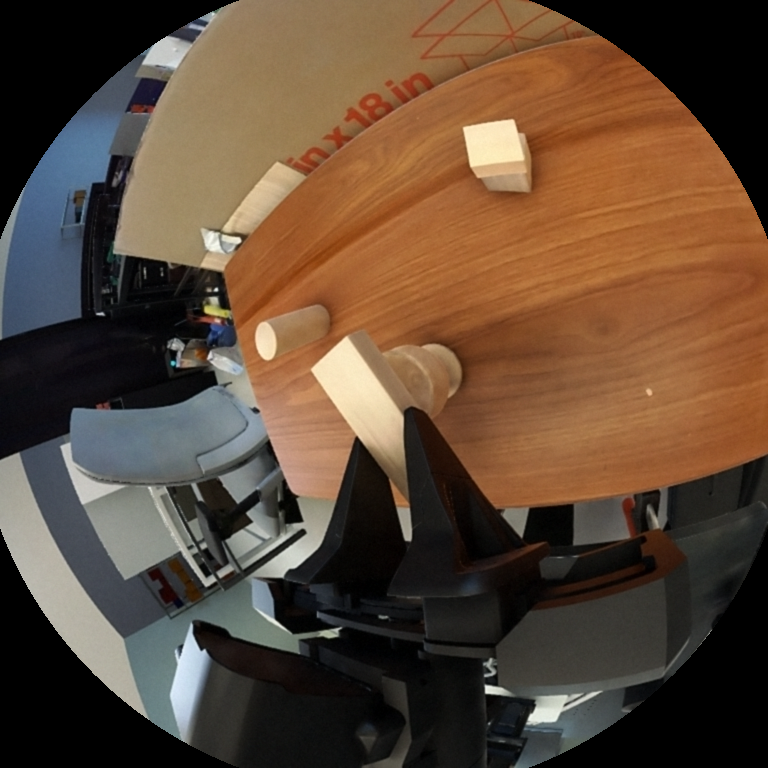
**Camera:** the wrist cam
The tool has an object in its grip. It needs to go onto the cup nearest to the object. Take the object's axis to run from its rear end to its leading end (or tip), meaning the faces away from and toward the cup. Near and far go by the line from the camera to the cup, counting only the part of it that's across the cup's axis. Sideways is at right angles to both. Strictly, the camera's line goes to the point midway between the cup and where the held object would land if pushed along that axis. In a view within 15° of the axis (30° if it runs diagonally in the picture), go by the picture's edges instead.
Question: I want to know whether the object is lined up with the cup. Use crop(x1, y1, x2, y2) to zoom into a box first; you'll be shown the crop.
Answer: crop(340, 310, 590, 560)
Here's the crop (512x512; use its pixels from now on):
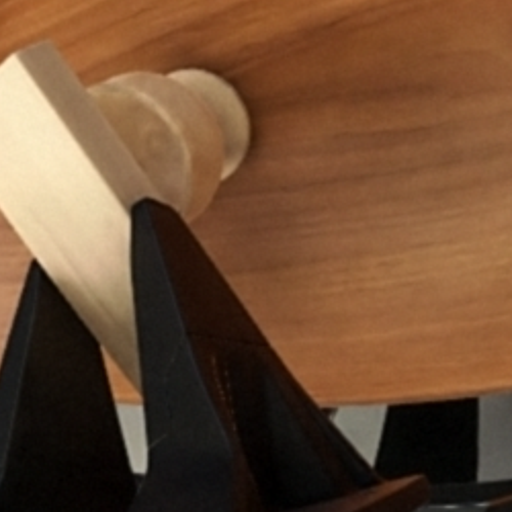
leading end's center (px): (120,227)
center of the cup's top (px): (113,169)
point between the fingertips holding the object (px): (97,237)
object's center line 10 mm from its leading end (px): (101,248)
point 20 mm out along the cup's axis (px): (70,191)
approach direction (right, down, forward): [0.55, -0.24, 0.80]
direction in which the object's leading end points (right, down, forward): [0.46, -0.36, 0.81]
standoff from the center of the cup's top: 18.6 mm
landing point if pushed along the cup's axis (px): (156,203)
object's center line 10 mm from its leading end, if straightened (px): (97,243)

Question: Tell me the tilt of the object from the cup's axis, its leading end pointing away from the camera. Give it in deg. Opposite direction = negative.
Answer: 0.3

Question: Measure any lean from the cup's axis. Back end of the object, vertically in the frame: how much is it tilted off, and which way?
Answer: 8.6°, down

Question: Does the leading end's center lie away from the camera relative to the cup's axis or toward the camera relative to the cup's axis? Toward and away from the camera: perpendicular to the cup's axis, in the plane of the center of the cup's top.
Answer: toward

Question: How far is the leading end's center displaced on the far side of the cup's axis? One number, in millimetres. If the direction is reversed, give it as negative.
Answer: -6.4
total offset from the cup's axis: 15.0 mm
